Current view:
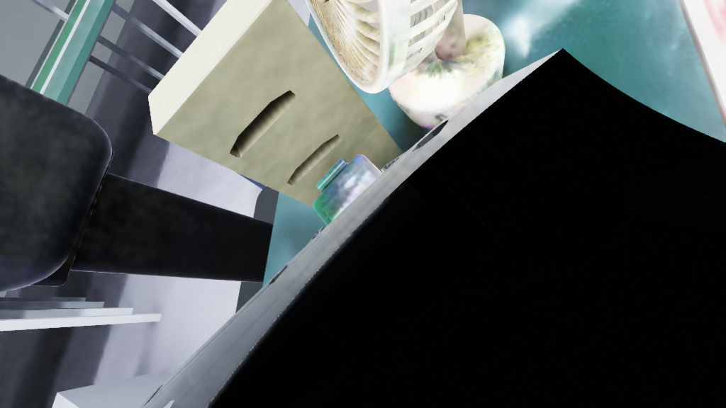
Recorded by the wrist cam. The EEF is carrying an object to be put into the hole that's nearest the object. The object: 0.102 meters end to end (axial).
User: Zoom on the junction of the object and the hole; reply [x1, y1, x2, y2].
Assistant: [220, 80, 370, 230]
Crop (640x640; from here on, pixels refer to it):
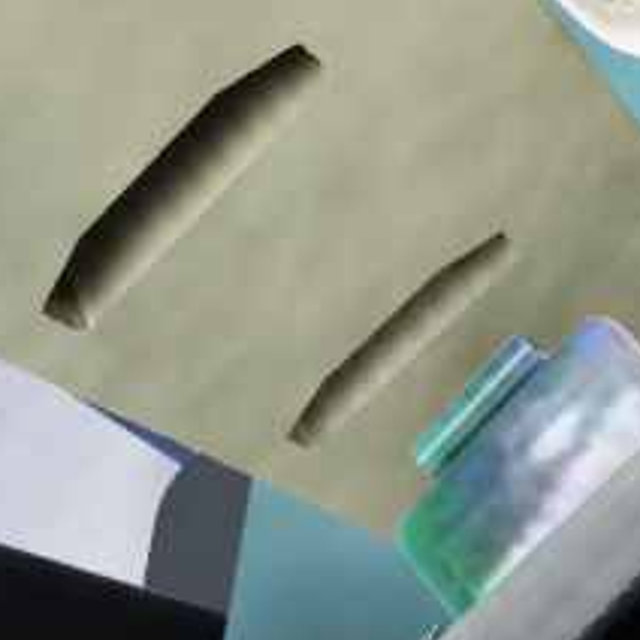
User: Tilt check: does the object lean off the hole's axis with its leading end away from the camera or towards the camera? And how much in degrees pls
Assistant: 3 deg towards
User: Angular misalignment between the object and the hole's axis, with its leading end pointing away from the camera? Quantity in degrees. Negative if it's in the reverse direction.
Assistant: -3
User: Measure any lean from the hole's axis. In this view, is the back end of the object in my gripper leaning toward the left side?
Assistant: No
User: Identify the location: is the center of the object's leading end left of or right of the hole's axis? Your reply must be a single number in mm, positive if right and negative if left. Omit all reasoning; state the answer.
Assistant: 5.5
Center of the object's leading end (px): (468, 391)
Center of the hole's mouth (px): (397, 341)
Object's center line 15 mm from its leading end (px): (518, 449)
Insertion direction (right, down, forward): [-0.48, -0.70, 0.52]
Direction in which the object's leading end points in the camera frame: [-0.59, -0.66, 0.47]
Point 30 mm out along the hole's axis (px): (471, 461)
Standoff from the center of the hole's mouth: 16.5 mm
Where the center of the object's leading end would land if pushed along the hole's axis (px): (428, 329)
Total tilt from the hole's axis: 7 deg
